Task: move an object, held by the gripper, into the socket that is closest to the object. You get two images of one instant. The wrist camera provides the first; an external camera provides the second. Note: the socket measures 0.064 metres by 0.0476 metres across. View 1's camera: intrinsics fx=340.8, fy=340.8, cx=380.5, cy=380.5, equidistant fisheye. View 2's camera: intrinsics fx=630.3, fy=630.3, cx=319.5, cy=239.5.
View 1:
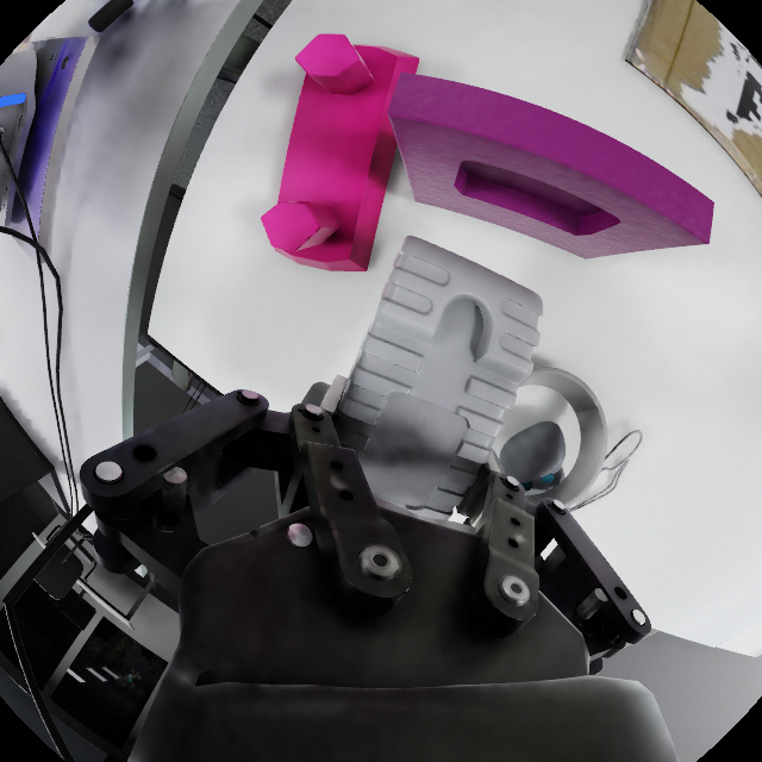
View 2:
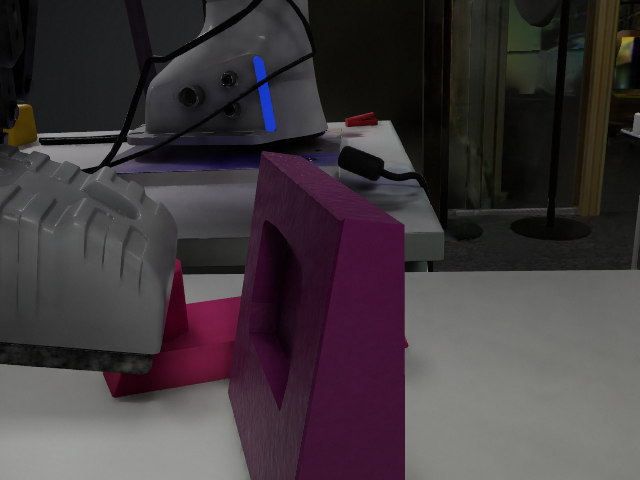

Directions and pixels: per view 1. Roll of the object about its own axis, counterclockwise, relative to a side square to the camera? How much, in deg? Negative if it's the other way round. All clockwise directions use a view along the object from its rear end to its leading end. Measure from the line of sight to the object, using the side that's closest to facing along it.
-11
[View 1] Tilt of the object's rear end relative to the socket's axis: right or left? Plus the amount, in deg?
left, 7 degrees
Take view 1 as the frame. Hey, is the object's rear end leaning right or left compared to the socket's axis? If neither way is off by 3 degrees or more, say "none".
left
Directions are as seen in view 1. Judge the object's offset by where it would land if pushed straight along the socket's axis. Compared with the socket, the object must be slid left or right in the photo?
Right
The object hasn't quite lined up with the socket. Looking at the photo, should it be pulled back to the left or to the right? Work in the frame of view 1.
It should be pulled back to the right.
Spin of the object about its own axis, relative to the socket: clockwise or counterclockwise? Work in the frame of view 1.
clockwise
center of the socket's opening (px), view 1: (532, 201)
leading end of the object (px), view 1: (474, 263)
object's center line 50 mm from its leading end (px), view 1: (424, 378)
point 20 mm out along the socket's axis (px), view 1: (521, 247)
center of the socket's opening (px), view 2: (271, 302)
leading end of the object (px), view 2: (171, 280)
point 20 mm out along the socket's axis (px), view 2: (212, 299)
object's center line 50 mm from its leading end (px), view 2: (16, 263)
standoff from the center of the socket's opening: 32.3 mm
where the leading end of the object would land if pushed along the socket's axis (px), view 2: (263, 285)
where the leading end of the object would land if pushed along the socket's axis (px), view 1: (494, 188)
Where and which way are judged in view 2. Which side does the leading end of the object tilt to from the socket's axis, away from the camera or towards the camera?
towards
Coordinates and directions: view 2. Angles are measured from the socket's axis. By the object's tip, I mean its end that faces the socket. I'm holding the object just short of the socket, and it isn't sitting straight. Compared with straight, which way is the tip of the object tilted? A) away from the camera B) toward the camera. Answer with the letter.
B
